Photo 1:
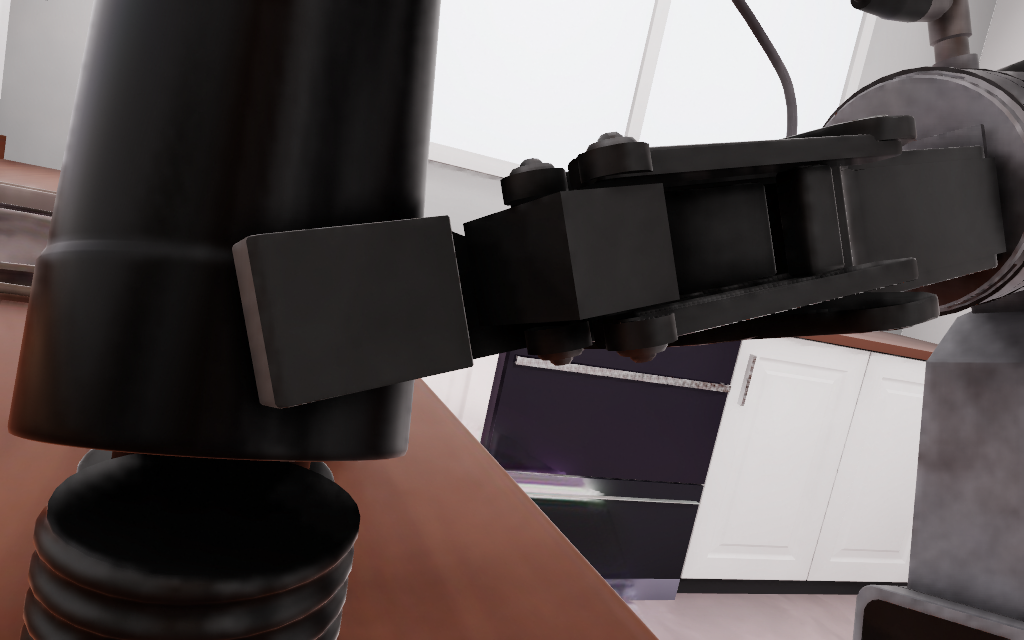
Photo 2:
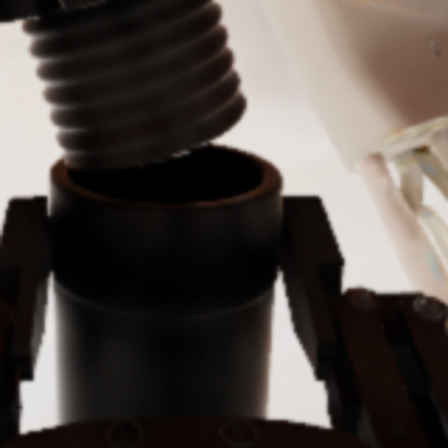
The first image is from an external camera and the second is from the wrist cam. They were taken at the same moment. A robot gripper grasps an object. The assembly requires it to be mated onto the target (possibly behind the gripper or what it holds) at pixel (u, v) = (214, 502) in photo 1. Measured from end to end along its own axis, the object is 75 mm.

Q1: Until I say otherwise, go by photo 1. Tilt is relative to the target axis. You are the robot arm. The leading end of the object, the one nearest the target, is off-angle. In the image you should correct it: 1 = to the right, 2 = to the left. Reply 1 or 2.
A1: 2

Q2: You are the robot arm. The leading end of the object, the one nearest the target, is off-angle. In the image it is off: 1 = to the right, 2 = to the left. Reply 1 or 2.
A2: 1

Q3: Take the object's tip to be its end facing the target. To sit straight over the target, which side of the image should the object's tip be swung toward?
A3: Left

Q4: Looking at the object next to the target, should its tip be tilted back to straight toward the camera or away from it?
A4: Its tip should be tilted back away from the camera.

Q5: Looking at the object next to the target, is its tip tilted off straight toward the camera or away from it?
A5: Its tip is tilted off toward the camera.

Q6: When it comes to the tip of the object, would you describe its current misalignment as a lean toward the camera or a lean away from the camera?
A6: Toward
